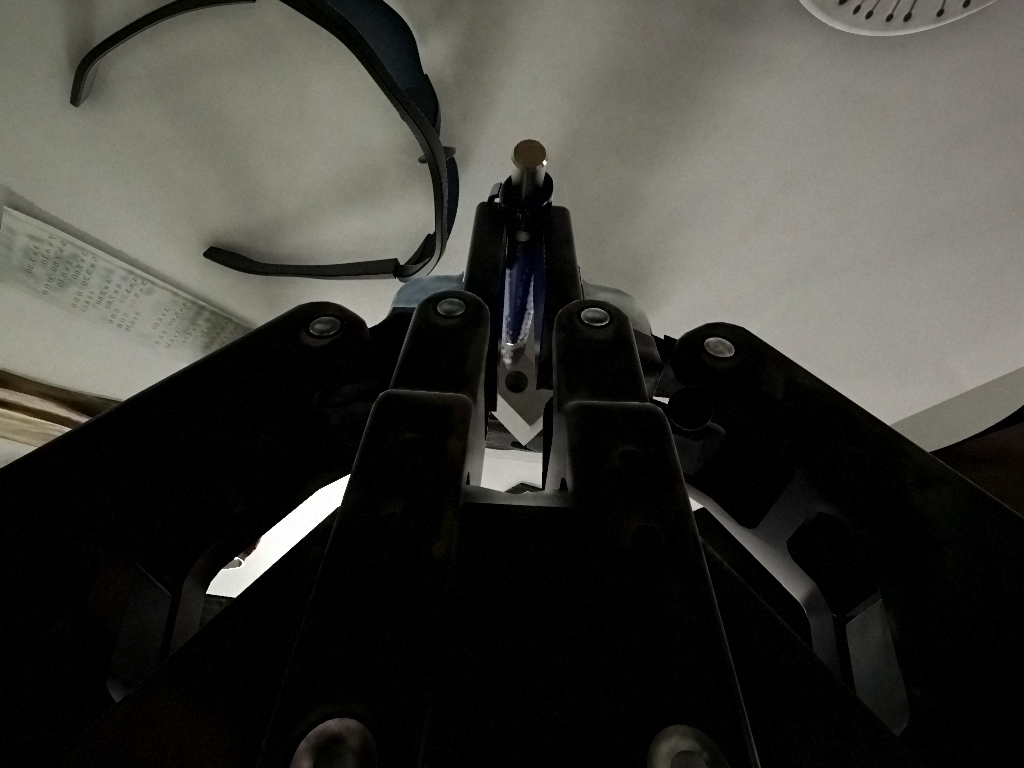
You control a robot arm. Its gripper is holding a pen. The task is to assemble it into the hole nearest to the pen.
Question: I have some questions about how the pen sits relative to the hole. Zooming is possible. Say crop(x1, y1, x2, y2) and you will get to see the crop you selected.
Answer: crop(460, 310, 560, 410)
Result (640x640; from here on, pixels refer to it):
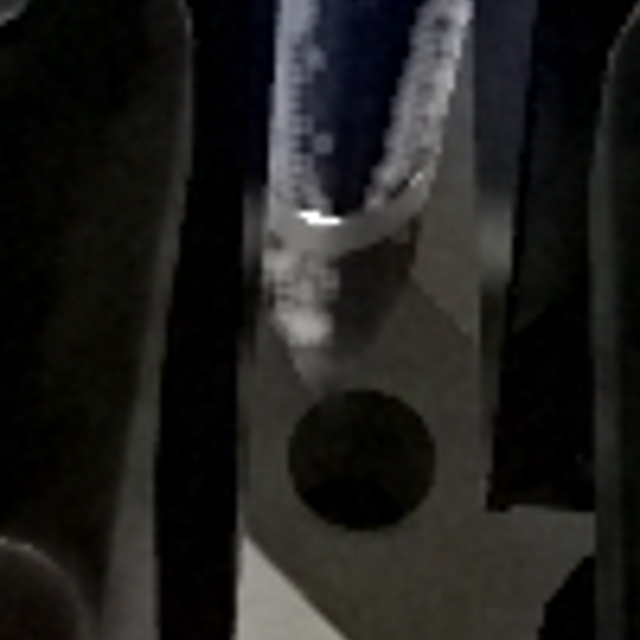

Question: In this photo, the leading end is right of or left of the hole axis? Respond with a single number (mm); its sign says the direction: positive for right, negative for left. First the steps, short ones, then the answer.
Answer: Leading end at (322, 383), hole at (361, 459)
Gap along the axis ≈ 15.7 mm
Pushed straight in, it lands at (313, 454)
Its miss has a component of 48.9 px left
Scale that way ≈ 13.14 px/mm
Offset = 48.9 / 13.14 = 3.7 mm
So: -3.7

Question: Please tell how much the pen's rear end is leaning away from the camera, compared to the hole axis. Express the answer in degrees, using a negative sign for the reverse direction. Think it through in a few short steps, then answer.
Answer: If it were straight, the pen would be seen about 20° from end-on
It's seen about 16° from end-on
Its rear end leans 20 - 16 = 4° towards the camera, so its leading end points away from the camera
So: -4

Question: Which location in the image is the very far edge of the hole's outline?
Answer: (372, 389)

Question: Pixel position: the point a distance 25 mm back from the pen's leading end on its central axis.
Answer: (330, 279)

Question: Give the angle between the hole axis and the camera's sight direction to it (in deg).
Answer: 19

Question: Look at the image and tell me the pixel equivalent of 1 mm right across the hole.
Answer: 13.1

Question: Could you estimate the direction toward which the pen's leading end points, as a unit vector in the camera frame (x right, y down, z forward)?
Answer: [-0.03, 0.24, 0.97]

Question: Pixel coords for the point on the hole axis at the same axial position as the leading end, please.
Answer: (374, 388)
